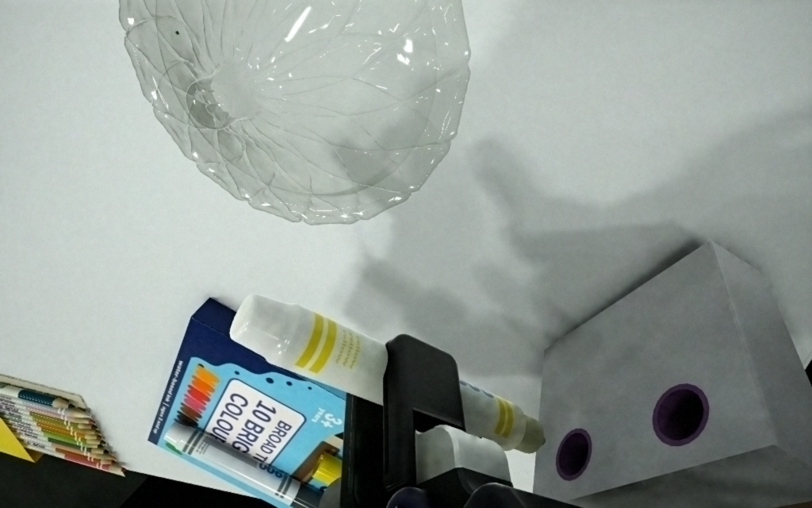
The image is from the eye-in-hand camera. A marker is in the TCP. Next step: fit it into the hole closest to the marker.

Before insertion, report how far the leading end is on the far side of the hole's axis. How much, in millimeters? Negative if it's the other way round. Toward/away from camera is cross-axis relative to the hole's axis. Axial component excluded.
-0.6
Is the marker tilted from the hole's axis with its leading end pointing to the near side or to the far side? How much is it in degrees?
22 deg to the far side
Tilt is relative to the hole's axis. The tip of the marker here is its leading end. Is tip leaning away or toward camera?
away
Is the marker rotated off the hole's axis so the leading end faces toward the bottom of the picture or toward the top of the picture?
up
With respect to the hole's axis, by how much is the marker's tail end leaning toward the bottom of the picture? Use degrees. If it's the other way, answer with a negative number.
+4
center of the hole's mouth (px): [573, 453]
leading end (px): [543, 441]
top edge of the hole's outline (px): [581, 433]
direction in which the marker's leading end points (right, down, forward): [0.75, 0.46, 0.47]
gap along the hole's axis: 12.4 mm
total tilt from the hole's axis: 22 deg
